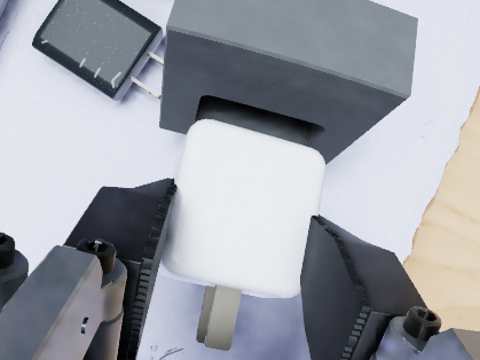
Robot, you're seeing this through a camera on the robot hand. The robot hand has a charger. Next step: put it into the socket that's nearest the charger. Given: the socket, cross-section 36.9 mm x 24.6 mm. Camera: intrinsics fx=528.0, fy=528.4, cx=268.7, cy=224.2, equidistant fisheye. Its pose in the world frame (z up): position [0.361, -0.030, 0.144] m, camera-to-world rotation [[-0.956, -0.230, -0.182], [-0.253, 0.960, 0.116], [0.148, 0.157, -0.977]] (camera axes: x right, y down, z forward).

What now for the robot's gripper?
Twist the charger 5 degrees counterclockwise, as seen from its tail end. Move the charger 19 mm farther from the camera. Then push it straight in.
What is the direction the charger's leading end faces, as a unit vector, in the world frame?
[0.01, -0.95, -0.30]
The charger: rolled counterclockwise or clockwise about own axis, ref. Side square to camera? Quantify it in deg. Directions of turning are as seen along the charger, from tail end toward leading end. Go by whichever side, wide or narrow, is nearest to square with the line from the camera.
12 degrees clockwise
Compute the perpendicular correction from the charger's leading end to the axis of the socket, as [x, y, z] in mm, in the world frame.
[-2.4, 5.8, -17.6]
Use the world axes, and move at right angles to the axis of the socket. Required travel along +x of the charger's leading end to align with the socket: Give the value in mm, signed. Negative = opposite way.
-2
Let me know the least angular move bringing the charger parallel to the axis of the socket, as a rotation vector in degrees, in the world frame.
[1, 0, -1]
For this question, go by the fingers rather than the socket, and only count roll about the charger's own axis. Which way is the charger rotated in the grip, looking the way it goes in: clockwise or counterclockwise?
clockwise
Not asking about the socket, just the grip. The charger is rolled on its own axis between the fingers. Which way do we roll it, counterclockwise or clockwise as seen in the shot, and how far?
Counterclockwise, 6°
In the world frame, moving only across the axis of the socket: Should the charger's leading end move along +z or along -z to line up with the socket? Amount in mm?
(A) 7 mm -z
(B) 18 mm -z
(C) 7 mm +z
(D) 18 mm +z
B
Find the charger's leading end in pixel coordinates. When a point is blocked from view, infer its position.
(252, 142)
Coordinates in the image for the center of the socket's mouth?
(257, 124)
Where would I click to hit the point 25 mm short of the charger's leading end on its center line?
(233, 236)
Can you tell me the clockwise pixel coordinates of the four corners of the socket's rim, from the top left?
(201, 93), (328, 127), (304, 152), (194, 123)
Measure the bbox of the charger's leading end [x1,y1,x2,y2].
[187, 112, 325, 167]
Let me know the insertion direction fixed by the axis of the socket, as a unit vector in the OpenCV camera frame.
[0.19, -0.96, 0.20]
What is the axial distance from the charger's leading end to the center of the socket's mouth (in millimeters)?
13
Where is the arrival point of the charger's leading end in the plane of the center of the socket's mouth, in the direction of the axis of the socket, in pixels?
(262, 99)
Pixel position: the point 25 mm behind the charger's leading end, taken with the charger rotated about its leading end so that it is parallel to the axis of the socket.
(232, 236)
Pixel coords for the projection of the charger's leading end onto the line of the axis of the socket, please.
(248, 163)
